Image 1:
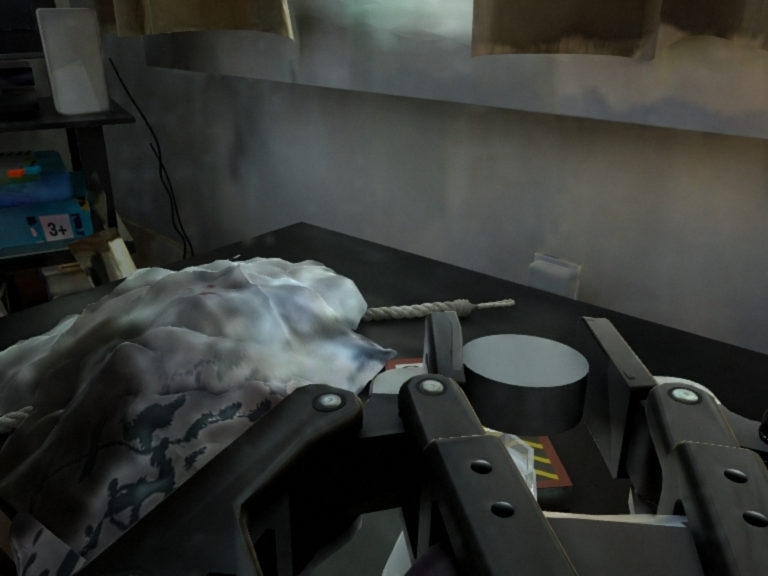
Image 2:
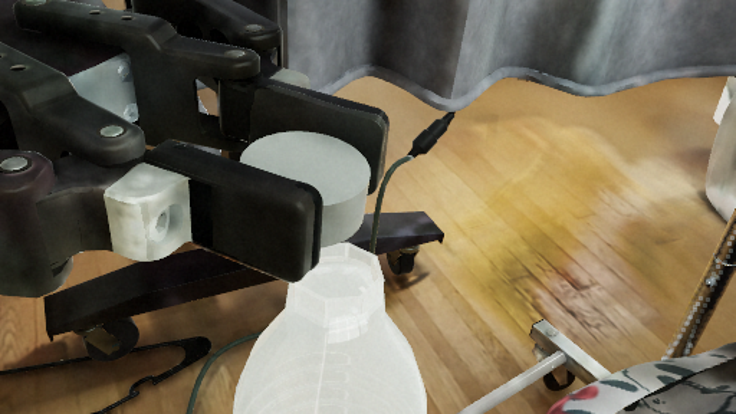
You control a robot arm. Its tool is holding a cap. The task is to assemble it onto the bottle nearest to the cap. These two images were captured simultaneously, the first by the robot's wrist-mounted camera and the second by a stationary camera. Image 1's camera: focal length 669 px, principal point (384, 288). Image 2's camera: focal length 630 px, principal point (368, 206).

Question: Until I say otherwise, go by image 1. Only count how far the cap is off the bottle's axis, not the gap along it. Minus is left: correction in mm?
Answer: -6 mm
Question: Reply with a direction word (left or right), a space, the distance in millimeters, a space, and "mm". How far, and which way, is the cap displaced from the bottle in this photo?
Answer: right 6 mm
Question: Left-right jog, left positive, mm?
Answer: 6 mm
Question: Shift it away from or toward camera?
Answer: Away
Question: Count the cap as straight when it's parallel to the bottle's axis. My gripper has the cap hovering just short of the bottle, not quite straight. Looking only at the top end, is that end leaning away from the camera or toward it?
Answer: Away from the camera.
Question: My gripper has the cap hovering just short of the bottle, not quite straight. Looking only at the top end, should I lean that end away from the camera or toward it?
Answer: Toward the camera.
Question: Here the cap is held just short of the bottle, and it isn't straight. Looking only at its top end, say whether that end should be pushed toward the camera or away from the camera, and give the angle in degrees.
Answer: Toward the camera, 5°
